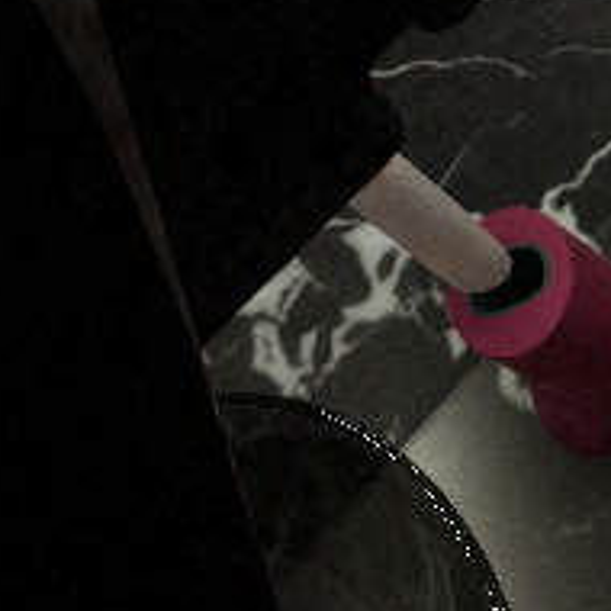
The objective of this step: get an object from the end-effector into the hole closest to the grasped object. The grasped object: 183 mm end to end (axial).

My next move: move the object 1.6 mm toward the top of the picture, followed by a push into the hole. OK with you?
No. Tilt the object's tail end 6 degrees toward the bottom of the picture and 6 degrees nearer to the camera, pivoting on its leading end. Then make that move, and guide it straight in.

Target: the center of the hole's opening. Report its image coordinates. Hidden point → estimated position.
(507, 279)

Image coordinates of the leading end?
(494, 281)

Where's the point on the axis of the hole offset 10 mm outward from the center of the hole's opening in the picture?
(480, 262)

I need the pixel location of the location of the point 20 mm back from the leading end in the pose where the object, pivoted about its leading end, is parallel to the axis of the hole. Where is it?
(438, 247)

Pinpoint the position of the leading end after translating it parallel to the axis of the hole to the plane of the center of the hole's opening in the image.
(500, 284)
